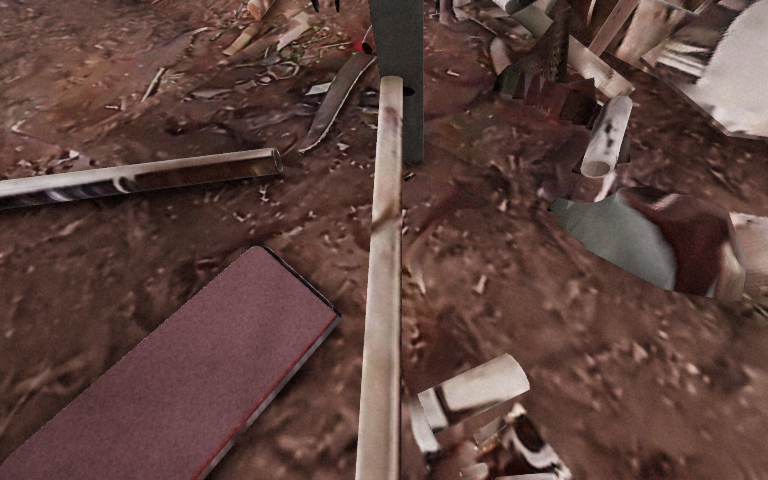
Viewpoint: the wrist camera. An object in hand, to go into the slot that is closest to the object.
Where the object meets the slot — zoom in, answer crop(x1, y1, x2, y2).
crop(330, 40, 430, 140)
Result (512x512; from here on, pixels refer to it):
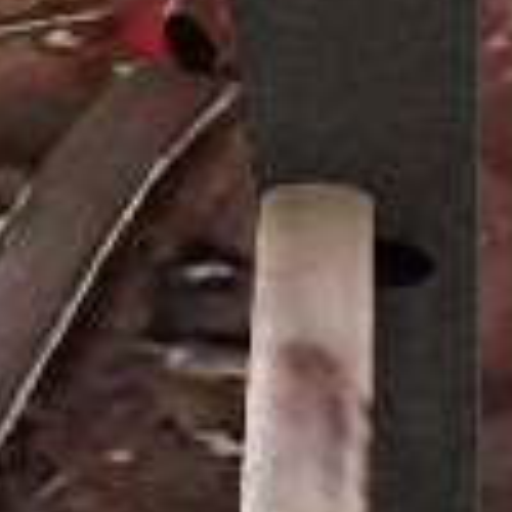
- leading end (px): (315, 199)
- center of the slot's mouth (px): (373, 263)
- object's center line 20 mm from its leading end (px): (312, 303)
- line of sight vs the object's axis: 32°
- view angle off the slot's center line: 33°
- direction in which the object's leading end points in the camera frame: [0.03, -0.90, 0.44]
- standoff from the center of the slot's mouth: 1.1 mm
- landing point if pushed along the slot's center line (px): (316, 193)
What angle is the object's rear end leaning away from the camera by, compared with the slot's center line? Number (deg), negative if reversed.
0
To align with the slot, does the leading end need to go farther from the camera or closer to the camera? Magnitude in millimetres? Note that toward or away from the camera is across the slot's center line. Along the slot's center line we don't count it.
9.3 mm farther
